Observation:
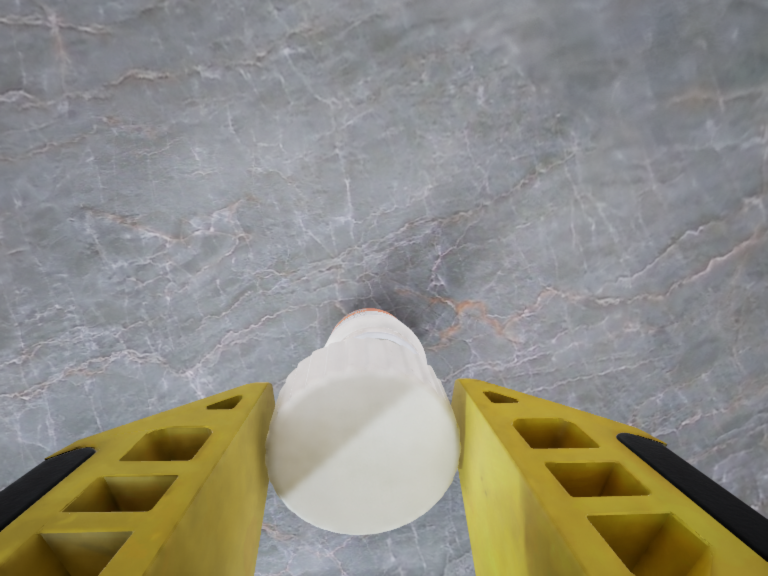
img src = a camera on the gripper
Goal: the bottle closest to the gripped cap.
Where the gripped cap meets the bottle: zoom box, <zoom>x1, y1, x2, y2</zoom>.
<zoom>180, 220, 500, 540</zoom>
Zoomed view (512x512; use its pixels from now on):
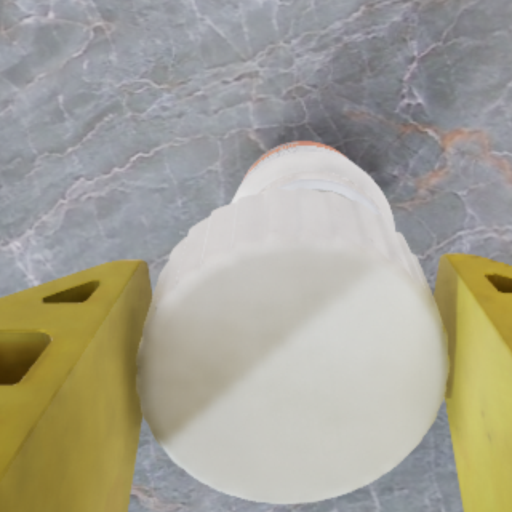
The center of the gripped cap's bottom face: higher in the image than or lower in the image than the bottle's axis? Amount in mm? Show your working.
Leading end at (292, 315), bottle at (314, 260)
Gap along the axis ≈ 42.6 mm
Pushed straight on, it lands at (291, 252)
Its miss has a component of 7.9 px toward the top of the picture
Scale that way ≈ 4.57 px/mm
Offset = 7.9 / 4.57 = 1.7 mm
So: Higher, 1.7 mm
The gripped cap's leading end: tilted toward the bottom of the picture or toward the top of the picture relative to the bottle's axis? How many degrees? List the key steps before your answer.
Leading end at (292, 315)
10 mm back along its center line: (294, 356)
If it were straight, that would be at (293, 339)
The difference has a component of 18.6 px toward the bottom of the picture
At about 7.29 px/mm, that's 18.6 / 7.29 = 2.6 mm
Its tail end leans asin(2.6 / 10) = 15° that way, so its leading end points toward the top of the picture
So: Up, 15°
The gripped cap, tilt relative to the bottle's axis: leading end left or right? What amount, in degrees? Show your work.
Leading end at (292, 315)
10 mm back along its center line: (294, 356)
If it were straight, that would be at (293, 339)
The difference has a component of 1.7 px right
At about 7.31 px/mm, that's 1.7 / 7.31 = 0.2 mm
Its tail end leans asin(0.2 / 10) = 1° that way, so its leading end points left
So: Left, 1°
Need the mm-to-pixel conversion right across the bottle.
4.6
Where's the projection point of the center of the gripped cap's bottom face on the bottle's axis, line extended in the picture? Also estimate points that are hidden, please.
(325, 326)
